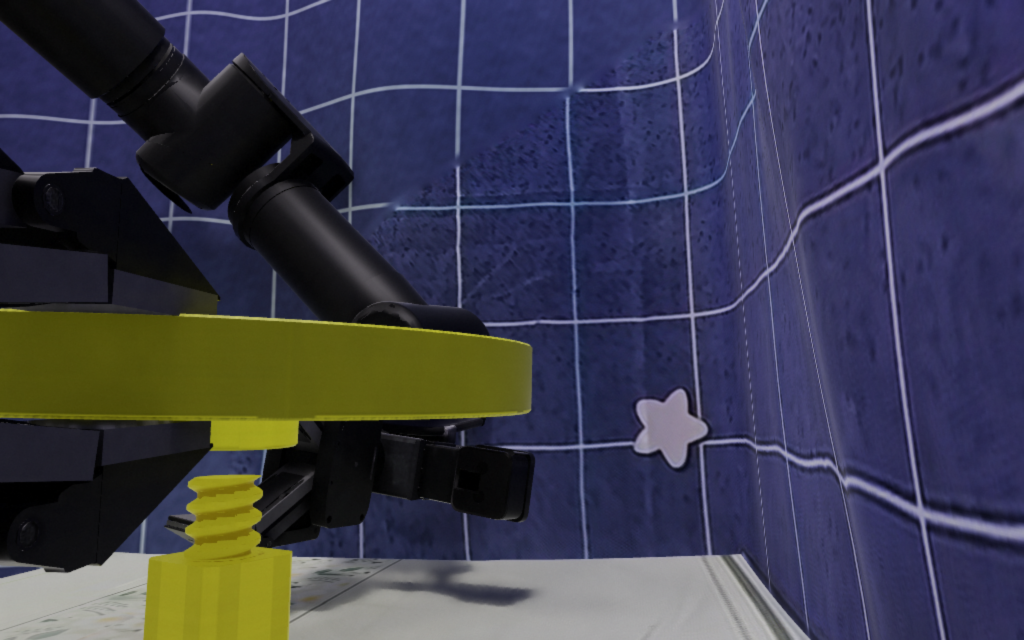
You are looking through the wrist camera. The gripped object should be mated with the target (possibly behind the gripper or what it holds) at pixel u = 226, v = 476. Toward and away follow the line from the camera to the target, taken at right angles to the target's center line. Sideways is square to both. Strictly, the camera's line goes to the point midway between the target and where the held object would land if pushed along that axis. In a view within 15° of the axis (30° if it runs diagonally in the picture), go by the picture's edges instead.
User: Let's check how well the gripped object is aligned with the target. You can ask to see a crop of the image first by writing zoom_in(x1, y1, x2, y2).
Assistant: zoom_in(110, 300, 340, 530)
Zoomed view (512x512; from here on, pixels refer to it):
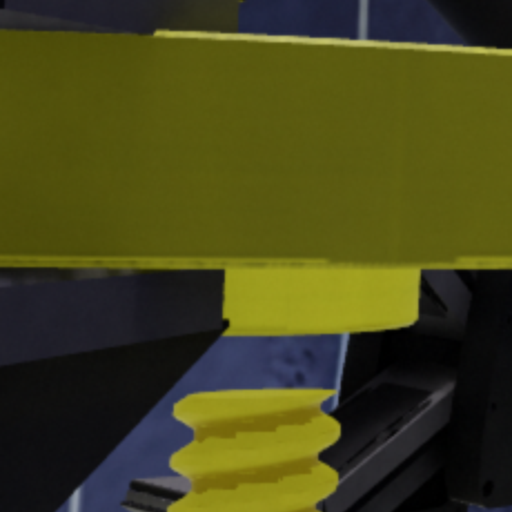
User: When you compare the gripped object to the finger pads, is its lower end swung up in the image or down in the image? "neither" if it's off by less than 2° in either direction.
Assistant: Down
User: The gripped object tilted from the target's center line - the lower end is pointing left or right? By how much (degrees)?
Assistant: 0°
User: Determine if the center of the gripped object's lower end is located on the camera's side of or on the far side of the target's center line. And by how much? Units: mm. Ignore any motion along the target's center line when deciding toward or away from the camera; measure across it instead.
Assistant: Can't tell exactly from this view: somewhere between 1.0 mm to the far side and 23.0 mm to the far side. A closer look or another angle would help.
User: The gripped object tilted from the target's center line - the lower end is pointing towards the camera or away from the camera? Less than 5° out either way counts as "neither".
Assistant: neither
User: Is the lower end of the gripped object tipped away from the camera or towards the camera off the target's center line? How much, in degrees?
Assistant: Away, 4°
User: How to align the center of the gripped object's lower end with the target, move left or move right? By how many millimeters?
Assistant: Left, 0.9 mm
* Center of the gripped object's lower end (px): [269, 322]
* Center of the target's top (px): [259, 393]
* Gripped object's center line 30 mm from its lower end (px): [281, 116]
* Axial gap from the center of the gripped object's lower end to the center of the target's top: 9.6 mm
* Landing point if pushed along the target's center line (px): [266, 390]
